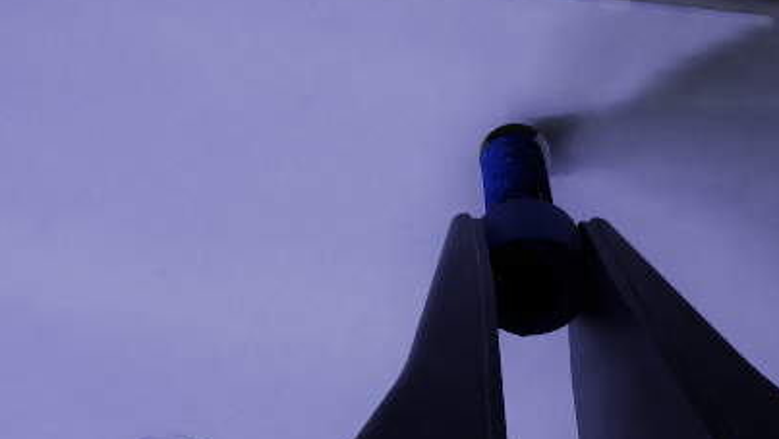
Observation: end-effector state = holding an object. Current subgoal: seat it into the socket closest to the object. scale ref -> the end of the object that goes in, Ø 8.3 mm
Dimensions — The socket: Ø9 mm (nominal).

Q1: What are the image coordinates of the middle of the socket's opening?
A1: (514, 156)

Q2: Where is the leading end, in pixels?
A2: (512, 159)

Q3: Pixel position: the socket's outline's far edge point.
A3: (518, 188)

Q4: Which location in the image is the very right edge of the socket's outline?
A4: (549, 152)

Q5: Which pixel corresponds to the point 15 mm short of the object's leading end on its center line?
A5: (519, 221)

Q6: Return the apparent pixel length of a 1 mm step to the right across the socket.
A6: 7.7

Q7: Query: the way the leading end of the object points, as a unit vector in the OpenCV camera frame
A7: [0.02, -0.44, 0.90]

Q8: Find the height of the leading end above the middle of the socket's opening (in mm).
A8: 1

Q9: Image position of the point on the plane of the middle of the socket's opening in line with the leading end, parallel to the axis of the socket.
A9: (511, 155)

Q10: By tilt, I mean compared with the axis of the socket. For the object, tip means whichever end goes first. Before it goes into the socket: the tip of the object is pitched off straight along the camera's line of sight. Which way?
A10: Toward the lens

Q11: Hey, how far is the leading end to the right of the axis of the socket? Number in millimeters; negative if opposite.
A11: 0

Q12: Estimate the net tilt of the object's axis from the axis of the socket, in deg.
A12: 7
